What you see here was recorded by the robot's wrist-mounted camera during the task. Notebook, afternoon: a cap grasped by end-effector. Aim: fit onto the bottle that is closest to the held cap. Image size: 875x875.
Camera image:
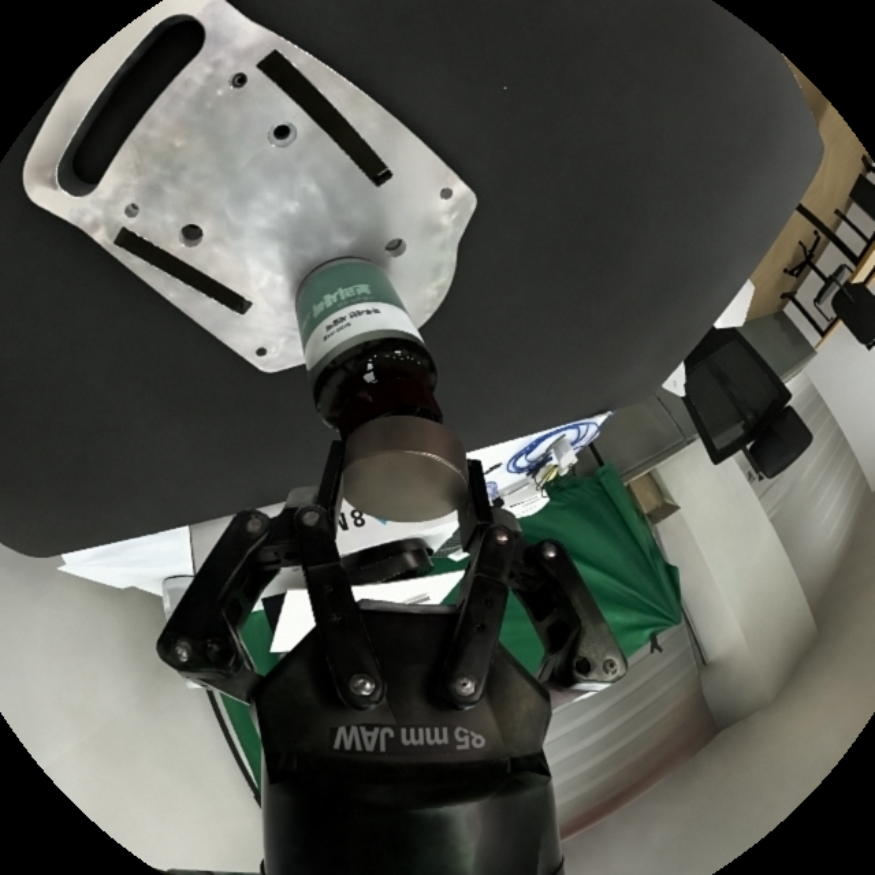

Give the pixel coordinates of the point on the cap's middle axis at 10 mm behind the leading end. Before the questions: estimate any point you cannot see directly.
[403, 477]

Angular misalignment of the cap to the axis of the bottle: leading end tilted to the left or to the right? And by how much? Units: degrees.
right, 20 degrees

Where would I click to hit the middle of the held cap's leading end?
[405, 458]

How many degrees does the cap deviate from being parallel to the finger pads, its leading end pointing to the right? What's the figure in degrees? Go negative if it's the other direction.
1

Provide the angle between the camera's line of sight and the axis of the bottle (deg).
61 degrees

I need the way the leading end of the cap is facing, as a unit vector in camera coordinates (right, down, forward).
[-0.01, -0.75, 0.66]

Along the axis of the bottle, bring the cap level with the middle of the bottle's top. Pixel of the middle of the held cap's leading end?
[396, 436]

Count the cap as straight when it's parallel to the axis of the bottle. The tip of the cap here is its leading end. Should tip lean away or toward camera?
toward

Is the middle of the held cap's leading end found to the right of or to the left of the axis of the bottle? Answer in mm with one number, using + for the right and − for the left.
0.7

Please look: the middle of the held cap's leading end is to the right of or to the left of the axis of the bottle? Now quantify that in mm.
right, 0.7 mm

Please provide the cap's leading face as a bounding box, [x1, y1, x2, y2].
[344, 415, 466, 491]

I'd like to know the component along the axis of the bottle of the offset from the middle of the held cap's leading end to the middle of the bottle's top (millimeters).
11.9 mm

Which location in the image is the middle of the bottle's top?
[395, 437]
